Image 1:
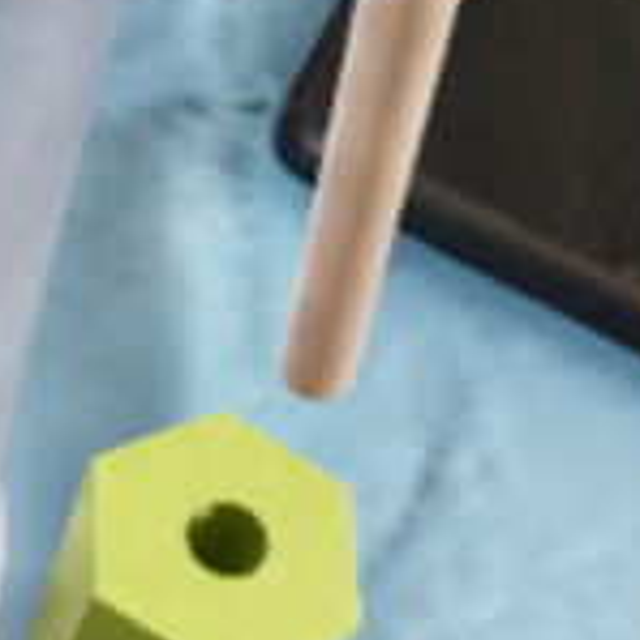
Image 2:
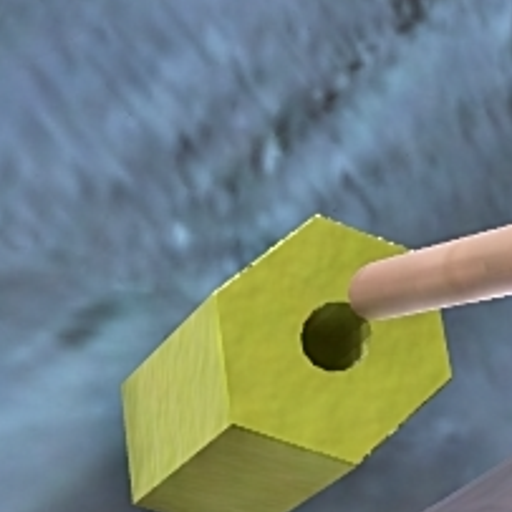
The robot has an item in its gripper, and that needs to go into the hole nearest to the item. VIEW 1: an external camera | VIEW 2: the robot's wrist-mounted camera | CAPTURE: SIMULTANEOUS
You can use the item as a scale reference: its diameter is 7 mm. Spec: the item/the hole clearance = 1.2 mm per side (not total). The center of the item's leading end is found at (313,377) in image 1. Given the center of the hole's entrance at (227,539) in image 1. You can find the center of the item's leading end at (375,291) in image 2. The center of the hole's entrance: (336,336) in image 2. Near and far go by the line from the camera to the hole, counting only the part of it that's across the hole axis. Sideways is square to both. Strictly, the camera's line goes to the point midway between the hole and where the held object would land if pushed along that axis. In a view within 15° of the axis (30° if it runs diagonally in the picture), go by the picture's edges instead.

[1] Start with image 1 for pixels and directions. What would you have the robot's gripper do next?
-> Swing the item's rear end 11° right and 4° closer to the camera, pivoting on its leading end. Shift the item 3.7 mm closer to the camera. Then slide it straight in.
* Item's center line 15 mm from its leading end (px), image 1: (345,249)
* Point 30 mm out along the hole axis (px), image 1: (320,376)
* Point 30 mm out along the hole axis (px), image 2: (417,269)
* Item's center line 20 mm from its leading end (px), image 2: (429,278)
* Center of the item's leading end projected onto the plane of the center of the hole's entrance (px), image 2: (309,346)
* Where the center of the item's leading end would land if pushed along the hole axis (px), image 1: (237,512)
